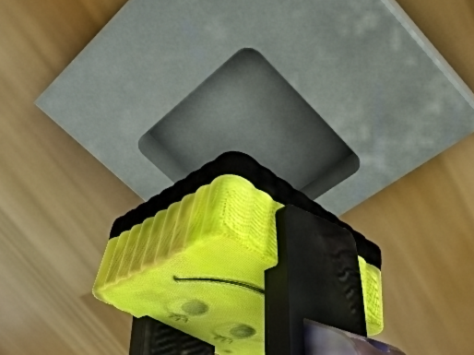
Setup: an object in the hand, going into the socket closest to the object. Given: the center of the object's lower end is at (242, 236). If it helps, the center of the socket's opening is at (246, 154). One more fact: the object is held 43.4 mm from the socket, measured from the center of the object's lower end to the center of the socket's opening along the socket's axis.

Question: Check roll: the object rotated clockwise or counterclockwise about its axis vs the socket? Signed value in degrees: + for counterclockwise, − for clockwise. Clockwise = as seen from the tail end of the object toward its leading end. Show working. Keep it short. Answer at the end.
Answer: Across its leading end, its midline runs from (163, 187) to (311, 277)
Matched to the socket, that would run from (164, 187) to (309, 278)
So it's rolled about 1° counterclockwise
Answer: 1
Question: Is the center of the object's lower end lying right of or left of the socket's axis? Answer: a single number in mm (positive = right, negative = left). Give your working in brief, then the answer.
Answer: Leading end at (242, 236), socket at (246, 154)
Gap along the axis ≈ 43.4 mm
Pushed straight in, it lands at (258, 150)
Its miss has a component of 11.7 px right
Scale that way ≈ 3.08 px/mm
Offset = 11.7 / 3.08 = 3.8 mm
Answer: 3.8
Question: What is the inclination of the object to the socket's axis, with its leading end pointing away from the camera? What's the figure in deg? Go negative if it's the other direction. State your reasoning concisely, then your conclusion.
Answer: Leading end at (242, 236)
20 mm back along its center line: (231, 311)
If it were straight, that would be at (232, 293)
The difference has a component of 21.3 px away from the camera
At about 3.18 px/mm, that's 21.3 / 3.18 = 6.7 mm
Its tail end leans asin(6.7 / 20) = 20° that way, so its leading end points towards the camera
Answer: -20
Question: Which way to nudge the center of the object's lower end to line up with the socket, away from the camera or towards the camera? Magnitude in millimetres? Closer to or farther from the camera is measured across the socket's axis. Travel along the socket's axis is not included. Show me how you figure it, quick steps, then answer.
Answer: Leading end at (242, 236), socket at (246, 154)
Gap along the axis ≈ 43.4 mm
Pushed straight in, it lands at (258, 150)
Its miss has a component of 6.3 px towards the camera
Scale that way ≈ 2.64 px/mm
Offset = 6.3 / 2.64 = 2.4 mm
Answer: 2.4 mm away
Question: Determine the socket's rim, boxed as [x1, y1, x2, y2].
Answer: [131, 41, 367, 246]
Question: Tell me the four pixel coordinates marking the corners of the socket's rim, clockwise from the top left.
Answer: (131, 144), (248, 41), (367, 164), (243, 246)
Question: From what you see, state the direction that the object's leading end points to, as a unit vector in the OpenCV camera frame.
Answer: [0.16, -0.74, 0.65]
